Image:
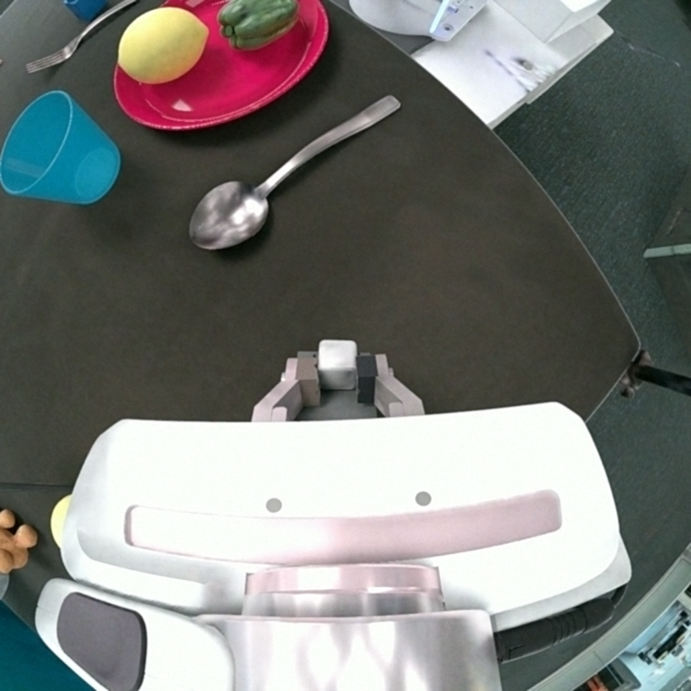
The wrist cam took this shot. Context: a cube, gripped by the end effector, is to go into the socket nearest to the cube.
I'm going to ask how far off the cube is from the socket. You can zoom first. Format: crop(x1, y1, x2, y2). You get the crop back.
crop(300, 320, 400, 420)
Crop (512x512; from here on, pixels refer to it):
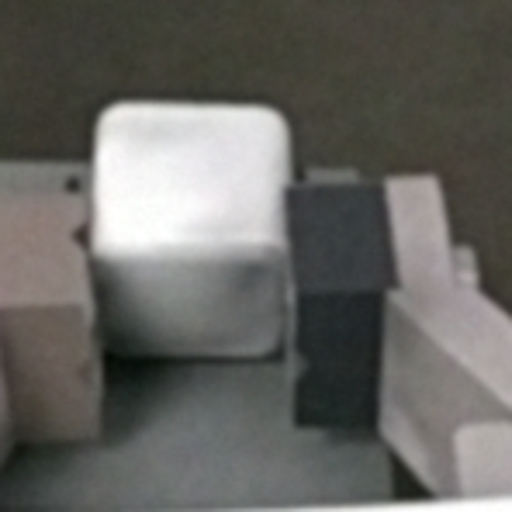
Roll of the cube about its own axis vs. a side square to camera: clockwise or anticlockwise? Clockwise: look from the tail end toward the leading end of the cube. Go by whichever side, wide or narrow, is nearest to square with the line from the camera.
anticlockwise
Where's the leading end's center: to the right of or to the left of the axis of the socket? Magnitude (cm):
0.2 cm left
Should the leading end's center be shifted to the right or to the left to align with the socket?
right
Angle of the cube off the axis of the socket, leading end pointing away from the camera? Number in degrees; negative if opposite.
10
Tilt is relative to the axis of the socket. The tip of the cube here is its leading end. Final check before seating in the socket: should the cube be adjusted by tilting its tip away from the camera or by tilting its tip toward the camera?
It should be adjusted by tilting its tip 10° toward the camera.
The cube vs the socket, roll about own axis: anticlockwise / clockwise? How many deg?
0°
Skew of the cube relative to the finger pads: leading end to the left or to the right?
left
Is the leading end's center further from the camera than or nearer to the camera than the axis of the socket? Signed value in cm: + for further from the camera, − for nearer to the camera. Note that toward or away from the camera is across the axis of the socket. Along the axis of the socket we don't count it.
-0.4
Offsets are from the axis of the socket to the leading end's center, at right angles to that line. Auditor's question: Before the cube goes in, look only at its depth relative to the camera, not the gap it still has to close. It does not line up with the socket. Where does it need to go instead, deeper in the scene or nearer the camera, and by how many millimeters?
Deeper in the scene, 4 mm
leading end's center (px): [187, 287]
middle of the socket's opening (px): [204, 281]
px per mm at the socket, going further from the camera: 6.6
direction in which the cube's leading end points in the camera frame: [-0.05, 0.66, 0.75]
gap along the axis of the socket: 0.3 cm
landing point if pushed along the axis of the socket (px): [186, 310]
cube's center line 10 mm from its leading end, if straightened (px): [190, 214]
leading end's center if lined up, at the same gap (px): [205, 259]
